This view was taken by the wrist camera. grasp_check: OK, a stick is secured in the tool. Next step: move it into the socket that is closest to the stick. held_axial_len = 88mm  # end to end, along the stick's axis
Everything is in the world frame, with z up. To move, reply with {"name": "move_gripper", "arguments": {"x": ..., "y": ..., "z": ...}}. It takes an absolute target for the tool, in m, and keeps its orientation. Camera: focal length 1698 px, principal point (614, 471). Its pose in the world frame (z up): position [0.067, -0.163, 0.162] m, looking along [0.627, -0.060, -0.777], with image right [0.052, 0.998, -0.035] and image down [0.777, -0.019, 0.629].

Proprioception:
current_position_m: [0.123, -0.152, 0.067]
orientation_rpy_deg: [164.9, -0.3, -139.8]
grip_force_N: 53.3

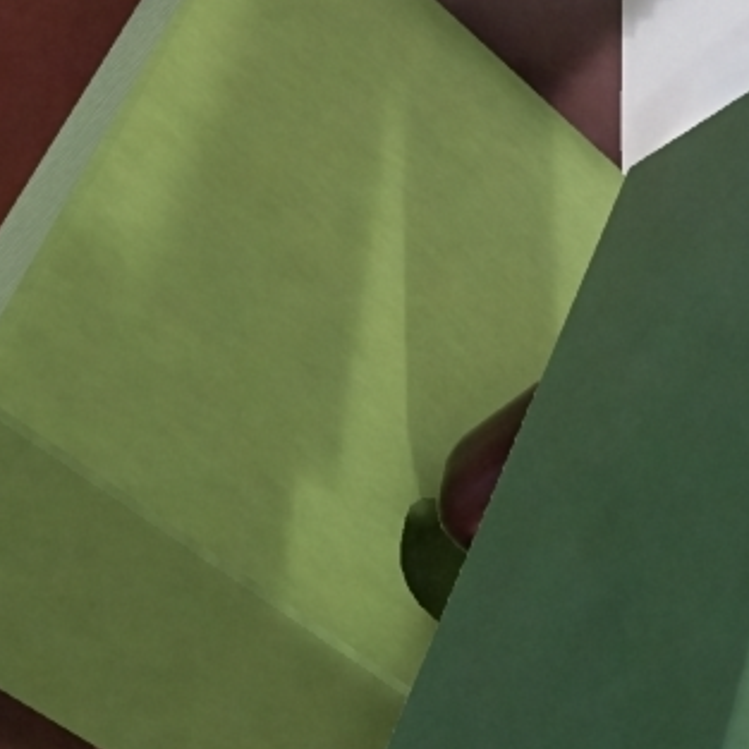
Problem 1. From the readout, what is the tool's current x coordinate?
0.123
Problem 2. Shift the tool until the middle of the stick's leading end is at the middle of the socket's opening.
{"name": "move_gripper", "arguments": {"x": 0.124, "y": -0.152, "z": 0.071}}
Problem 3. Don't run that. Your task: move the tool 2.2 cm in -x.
{"name": "move_gripper", "arguments": {"x": 0.101, "y": -0.152, "z": 0.067}}
